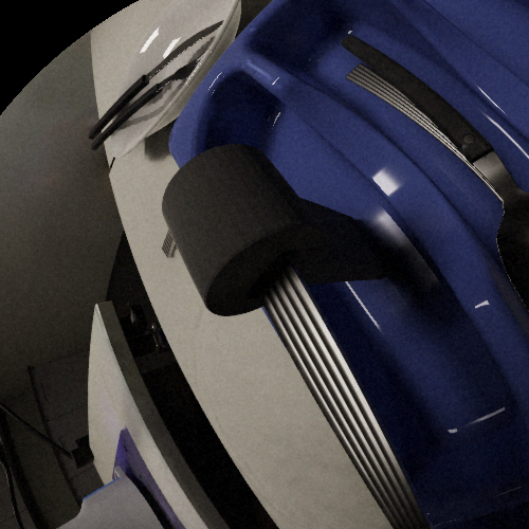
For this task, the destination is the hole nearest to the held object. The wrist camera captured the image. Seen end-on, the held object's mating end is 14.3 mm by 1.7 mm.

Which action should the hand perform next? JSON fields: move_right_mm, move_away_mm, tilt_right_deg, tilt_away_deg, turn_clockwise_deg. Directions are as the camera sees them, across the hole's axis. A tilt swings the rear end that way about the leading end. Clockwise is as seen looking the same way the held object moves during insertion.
{"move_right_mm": -0.5, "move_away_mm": -0.8, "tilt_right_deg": 2, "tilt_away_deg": 9, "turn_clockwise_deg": 1}
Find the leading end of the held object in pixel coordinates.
(274, 280)
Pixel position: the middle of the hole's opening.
(269, 275)
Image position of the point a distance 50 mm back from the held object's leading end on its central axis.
(376, 460)
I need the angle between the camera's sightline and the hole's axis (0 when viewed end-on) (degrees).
64 deg
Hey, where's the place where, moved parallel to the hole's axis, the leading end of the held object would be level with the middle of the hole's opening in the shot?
(271, 275)
